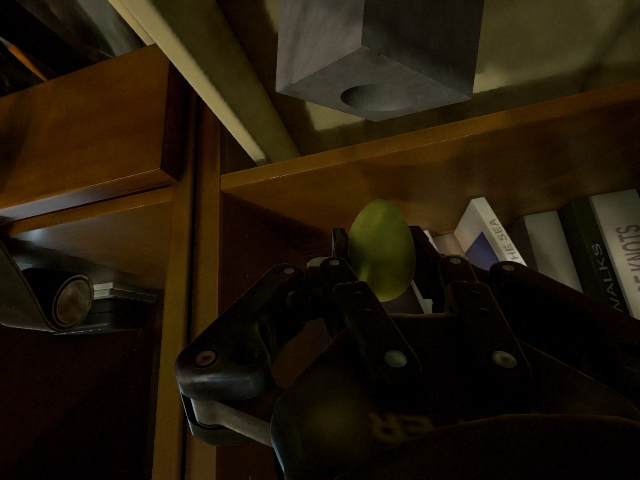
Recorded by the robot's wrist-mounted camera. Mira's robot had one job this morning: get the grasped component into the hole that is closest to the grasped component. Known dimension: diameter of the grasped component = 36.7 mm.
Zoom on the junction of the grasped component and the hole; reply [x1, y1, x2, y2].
[270, 50, 590, 370]
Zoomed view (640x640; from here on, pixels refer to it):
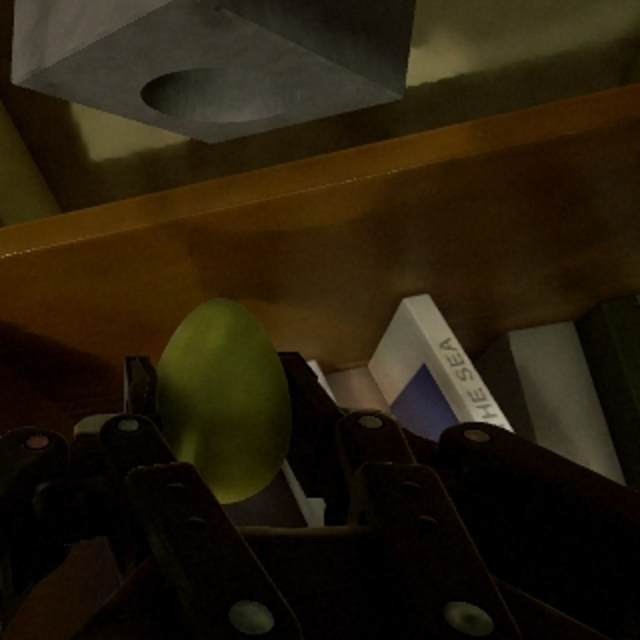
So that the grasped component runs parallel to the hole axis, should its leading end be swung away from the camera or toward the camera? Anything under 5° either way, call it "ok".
toward
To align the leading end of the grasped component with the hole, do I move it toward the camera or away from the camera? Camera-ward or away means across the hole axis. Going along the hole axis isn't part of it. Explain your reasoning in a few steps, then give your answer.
Leading end at (221, 300), hole at (218, 98)
Gap along the axis ≈ 49.6 mm
Pushed straight in, it lands at (239, 108)
Its miss has a component of 9.7 px away from the camera
Scale that way ≈ 1.32 px/mm
Offset = 9.7 / 1.32 = 7.3 mm
Answer: toward
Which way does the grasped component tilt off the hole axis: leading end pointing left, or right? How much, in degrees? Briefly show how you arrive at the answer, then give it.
Leading end at (221, 300)
50 mm back along its center line: (216, 487)
If it were straight, that would be at (203, 479)
The difference has a component of 12.0 px right
At about 3.83 px/mm, that's 12.0 / 3.83 = 3.1 mm
Its back end leans asin(3.1 / 50) = 4° that way, so its leading end points left
Answer: 4° left
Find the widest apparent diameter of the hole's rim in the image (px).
159
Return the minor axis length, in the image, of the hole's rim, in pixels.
55
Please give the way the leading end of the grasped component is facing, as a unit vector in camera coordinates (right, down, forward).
[0.06, -0.97, 0.21]
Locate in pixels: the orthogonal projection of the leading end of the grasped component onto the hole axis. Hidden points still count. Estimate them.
(199, 297)
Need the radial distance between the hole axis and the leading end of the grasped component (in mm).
9.2
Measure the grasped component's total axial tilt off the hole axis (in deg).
19
